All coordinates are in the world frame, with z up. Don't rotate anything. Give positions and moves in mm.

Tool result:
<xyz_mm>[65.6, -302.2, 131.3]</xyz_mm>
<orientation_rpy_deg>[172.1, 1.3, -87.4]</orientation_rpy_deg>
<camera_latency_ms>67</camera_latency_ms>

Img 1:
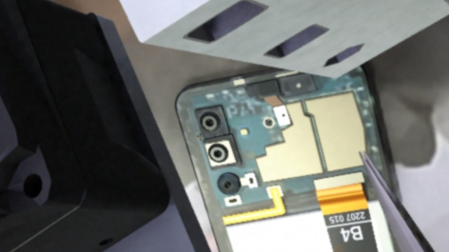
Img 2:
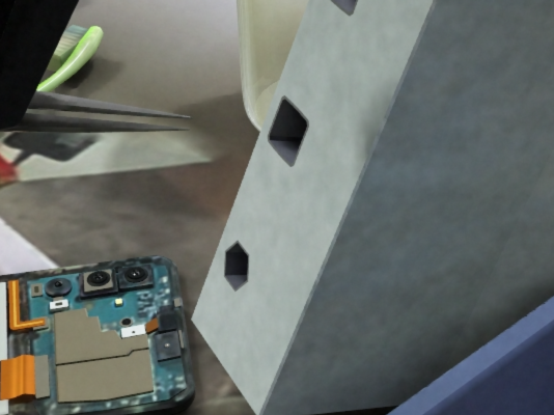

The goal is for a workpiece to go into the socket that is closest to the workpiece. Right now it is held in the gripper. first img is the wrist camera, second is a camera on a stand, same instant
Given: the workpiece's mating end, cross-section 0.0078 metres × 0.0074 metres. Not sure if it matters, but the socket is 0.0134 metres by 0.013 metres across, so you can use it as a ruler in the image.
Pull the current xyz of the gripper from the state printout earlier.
[65.6, -302.2, 131.3]

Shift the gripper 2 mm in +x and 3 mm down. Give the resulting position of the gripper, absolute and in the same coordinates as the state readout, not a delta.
[67.6, -302.2, 128.3]
